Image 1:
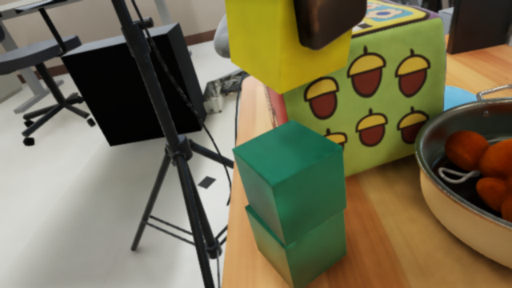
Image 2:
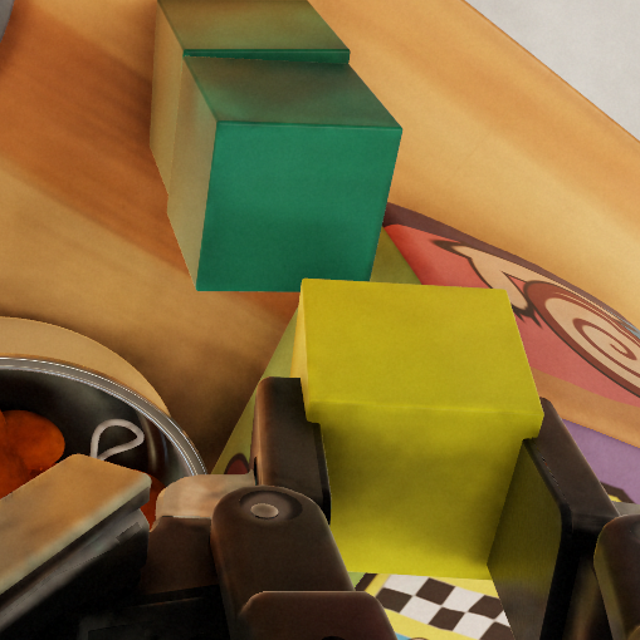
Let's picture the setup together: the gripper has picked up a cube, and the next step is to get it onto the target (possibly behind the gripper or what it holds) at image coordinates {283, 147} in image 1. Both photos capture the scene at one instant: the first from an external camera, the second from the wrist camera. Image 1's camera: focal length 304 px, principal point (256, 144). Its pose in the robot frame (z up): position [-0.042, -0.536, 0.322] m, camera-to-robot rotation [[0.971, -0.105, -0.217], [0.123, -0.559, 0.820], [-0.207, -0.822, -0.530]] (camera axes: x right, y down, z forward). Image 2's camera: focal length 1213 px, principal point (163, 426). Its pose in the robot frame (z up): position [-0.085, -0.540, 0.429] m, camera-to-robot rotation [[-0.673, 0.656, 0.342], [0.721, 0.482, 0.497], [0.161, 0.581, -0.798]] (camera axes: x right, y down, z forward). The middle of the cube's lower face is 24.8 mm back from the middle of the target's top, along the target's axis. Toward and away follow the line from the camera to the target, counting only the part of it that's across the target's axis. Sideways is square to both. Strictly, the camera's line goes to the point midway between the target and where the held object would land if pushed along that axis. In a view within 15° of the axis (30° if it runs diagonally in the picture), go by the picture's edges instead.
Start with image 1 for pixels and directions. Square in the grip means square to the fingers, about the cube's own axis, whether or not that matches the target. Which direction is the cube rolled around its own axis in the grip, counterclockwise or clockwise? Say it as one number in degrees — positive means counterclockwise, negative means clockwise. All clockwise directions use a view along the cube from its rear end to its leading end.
1
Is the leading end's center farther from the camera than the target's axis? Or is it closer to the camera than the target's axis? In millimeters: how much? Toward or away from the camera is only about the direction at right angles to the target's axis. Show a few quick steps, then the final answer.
Image 1: leading end at (287, 63), target at (283, 147)
Image 2: leading end at (388, 367), target at (297, 212)
Let g be the gap along the axis, d the offset away from image 1's camera, and s the offset to the right in image 1
s ≈ 6.3 mm
In image 1 it looks 28.9 mm out along the axis: 0.83 g + 0.56 d - 0.02 s = 28.9
In image 2 it looks 26.6 mm out along the axis: 0.5 g + 0.79 d + 0.35 s = 26.6
Solving: g = 24.7 mm, d = 15.3 mm
Answer: farther, 15.3 mm
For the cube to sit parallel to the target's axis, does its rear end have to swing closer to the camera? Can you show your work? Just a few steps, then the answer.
Leading end at (287, 63)
20 mm back along its center line: (288, 4)
If it were straight, that would be at (277, 3)
The difference has a component of 1.5 px closer to the camera
At about 0.54 px/mm, that's 1.5 / 0.54 = 2.8 mm
Its rear end leans asin(2.8 / 20) = 8° that way, so its leading end points farther from the camera
Answer: no
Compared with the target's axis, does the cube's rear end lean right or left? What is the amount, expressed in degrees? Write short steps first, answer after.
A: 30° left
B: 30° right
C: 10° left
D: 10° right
Leading end at (287, 63)
20 mm back along its center line: (288, 4)
If it were straight, that would be at (277, 3)
The difference has a component of 10.9 px right
At about 3.21 px/mm, that's 10.9 / 3.21 = 3.4 mm
Its rear end leans asin(3.4 / 20) = 10° that way, so its leading end points left
Answer: D
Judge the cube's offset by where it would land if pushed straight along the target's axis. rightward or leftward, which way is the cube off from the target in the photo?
rightward
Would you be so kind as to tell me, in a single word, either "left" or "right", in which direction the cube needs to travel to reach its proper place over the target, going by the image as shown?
left
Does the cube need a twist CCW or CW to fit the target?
It needs a 4° twist CW.
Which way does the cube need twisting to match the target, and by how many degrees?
Clockwise, 4°
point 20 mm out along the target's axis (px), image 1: (273, 96)
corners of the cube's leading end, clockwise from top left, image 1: (230, 61), (292, 40), (346, 66), (279, 94)
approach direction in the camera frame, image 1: [0.21, 0.82, 0.53]
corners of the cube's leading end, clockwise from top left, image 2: (302, 277), (507, 289), (467, 449), (282, 437)
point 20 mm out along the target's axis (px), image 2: (331, 273)
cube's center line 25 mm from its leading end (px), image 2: (405, 479)
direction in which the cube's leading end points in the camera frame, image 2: [0.06, -0.63, 0.77]
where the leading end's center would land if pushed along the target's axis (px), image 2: (342, 286)
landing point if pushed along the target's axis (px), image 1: (296, 123)
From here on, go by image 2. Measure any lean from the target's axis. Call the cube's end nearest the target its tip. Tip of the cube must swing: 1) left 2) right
1
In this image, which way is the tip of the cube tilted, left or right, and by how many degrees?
Right, 12 degrees
